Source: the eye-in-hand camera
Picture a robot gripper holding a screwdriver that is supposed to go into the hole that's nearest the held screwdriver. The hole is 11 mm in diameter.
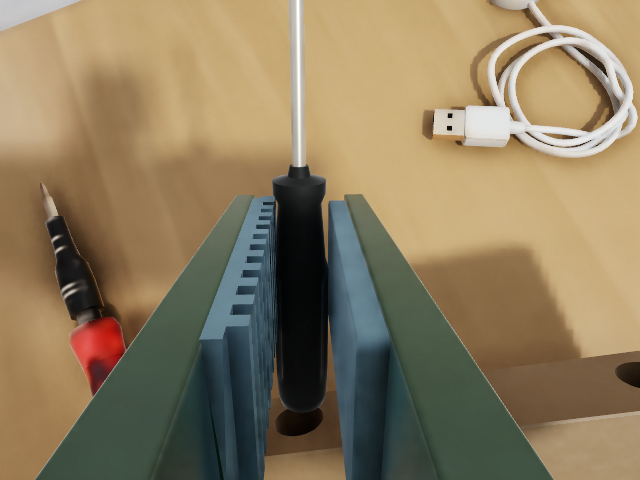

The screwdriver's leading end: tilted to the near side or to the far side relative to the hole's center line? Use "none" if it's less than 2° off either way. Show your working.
If it were straight, the screwdriver would be seen about 58° from end-on
It's seen about 48° from end-on
Its back end leans 58 - 48 = 10° to the near side, so its leading end points to the far side
Answer: far side
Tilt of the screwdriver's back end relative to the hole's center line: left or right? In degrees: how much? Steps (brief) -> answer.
Leading end at (302, 400)
50 mm back along its center line: (298, 165)
If it were straight, that would be at (255, 163)
The difference has a component of 39.3 px right
At about 5.66 px/mm, that's 39.3 / 5.66 = 6.9 mm
Its back end leans asin(6.9 / 50) = 8° that way, so its leading end points left
Answer: right, 8°
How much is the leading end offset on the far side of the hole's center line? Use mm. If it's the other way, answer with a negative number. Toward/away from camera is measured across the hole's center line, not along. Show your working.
Leading end at (302, 400), hole at (298, 419)
Gap along the axis ≈ 7.3 mm
Pushed straight in, it lands at (308, 430)
Its miss has a component of 12.7 px to the near side
Scale that way ≈ 2.81 px/mm
Offset = 12.7 / 2.81 = 4.5 mm
Answer: -4.5
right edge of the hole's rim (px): (322, 413)
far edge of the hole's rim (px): (296, 405)
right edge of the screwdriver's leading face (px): (324, 397)
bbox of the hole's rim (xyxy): [274, 404, 323, 436]
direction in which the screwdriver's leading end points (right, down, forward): [0.00, 0.93, 0.38]
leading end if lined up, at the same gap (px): (293, 390)
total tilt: 13°
